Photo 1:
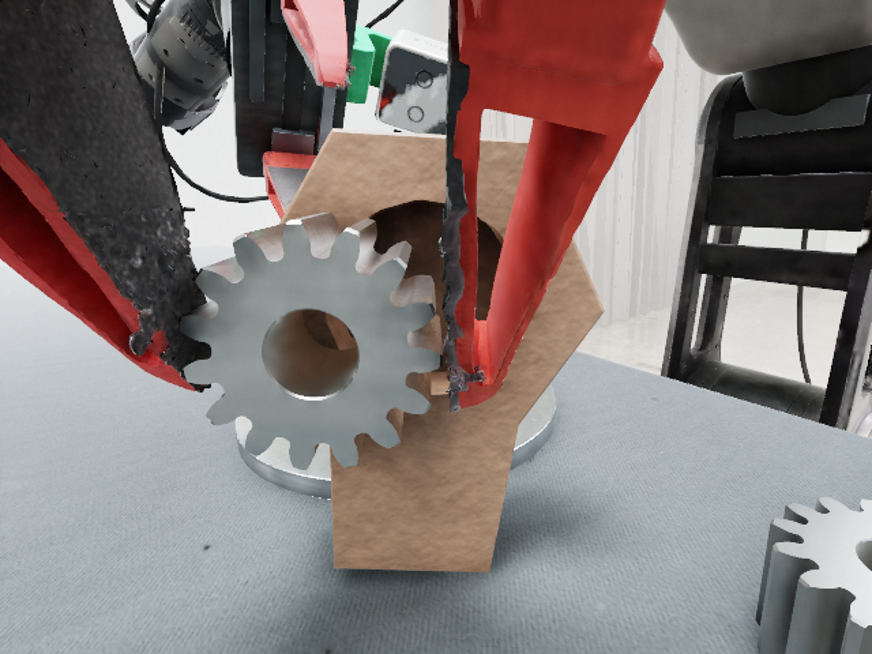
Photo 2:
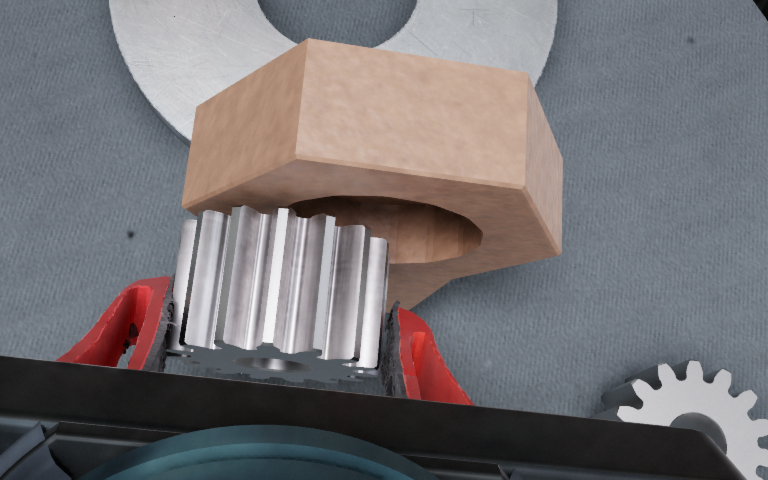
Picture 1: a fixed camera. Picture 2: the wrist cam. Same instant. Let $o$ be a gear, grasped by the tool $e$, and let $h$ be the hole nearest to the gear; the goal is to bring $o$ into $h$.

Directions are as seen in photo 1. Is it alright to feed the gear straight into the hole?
No. Shift the gear 18.1 mm right and 1.8 mm up in the image. Then slide it straight in.
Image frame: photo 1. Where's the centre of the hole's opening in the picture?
(424, 303)
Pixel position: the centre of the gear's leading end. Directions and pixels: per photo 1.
(338, 315)
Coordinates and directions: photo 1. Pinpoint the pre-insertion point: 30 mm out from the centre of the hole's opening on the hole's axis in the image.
(424, 345)
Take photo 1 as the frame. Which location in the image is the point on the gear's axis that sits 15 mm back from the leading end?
(324, 336)
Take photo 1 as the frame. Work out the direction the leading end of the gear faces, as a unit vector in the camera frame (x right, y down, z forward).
[-0.01, -0.27, 0.96]
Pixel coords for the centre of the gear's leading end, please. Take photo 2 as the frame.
(287, 240)
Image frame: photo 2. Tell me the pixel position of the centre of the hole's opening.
(377, 233)
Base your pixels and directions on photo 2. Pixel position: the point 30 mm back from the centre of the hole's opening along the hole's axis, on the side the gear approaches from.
(365, 379)
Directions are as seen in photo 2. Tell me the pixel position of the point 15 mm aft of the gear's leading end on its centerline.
(279, 312)
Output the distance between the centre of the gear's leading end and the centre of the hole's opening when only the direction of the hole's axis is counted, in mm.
3.1
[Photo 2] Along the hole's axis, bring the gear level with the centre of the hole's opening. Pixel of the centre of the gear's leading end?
(289, 226)
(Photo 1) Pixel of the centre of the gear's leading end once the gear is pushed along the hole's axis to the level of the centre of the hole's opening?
(341, 312)
